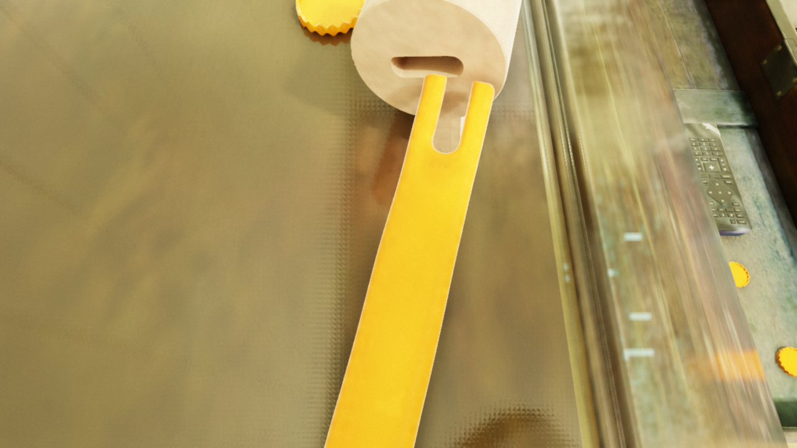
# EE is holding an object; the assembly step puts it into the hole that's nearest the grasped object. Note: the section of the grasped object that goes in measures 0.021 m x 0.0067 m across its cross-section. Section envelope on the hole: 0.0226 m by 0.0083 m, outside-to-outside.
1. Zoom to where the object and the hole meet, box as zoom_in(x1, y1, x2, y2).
zoom_in(250, 0, 590, 340)
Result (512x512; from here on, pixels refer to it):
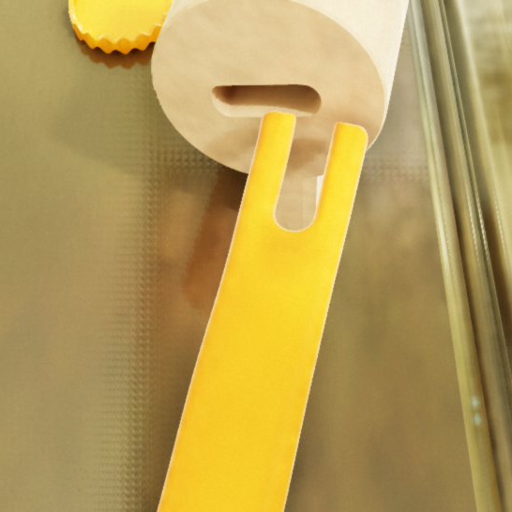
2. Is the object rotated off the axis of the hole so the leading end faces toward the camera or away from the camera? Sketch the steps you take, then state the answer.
If it were straight, the object would be seen about 46° from end-on
It's seen about 54° from end-on
Its rear end leans 54 - 46 = 8° away from the camera, so its leading end points toward the camera
Final answer: toward
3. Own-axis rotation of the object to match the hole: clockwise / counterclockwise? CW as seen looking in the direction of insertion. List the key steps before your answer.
Across its leading end, its midline runs from [264, 112] to [368, 131]
Matched to the hole, that would run from [266, 120] to [369, 123]
So it's rolled about 14° clockwise
Final answer: counterclockwise
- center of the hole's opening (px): [265, 101]
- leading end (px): [316, 122]
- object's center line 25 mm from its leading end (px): [288, 235]
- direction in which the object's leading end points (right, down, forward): [0.24, -0.93, 0.28]
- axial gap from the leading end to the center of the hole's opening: 2.7 mm
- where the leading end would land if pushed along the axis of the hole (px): [318, 112]
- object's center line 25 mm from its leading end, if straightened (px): [290, 225]
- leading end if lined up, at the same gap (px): [262, 111]
